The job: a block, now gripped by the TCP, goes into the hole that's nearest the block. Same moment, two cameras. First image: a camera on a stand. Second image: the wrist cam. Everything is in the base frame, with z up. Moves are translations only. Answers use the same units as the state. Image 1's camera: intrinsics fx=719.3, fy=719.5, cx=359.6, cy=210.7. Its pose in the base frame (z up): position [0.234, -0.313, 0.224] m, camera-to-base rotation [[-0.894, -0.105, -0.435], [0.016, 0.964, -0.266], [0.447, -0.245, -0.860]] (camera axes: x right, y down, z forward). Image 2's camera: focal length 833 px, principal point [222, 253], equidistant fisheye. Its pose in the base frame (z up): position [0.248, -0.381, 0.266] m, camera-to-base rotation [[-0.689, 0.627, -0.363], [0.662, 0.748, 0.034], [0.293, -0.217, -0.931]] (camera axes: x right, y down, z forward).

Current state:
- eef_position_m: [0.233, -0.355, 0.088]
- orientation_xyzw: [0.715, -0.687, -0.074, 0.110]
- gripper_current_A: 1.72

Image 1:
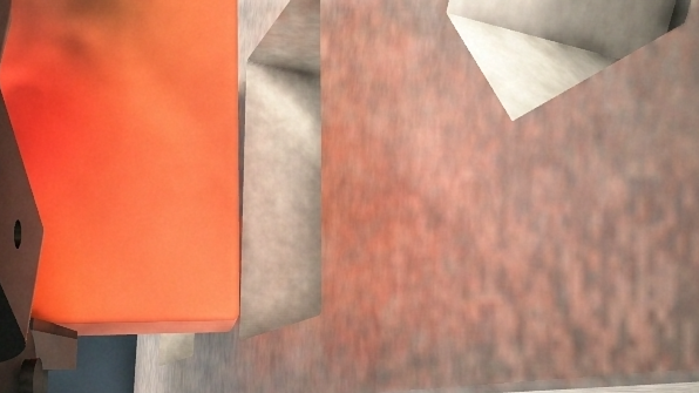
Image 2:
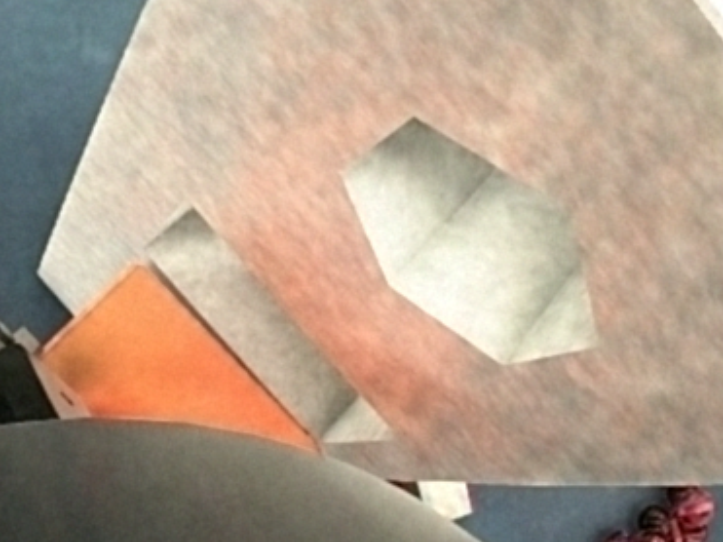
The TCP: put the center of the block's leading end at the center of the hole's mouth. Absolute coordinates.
[0.227, -0.355, 0.093]
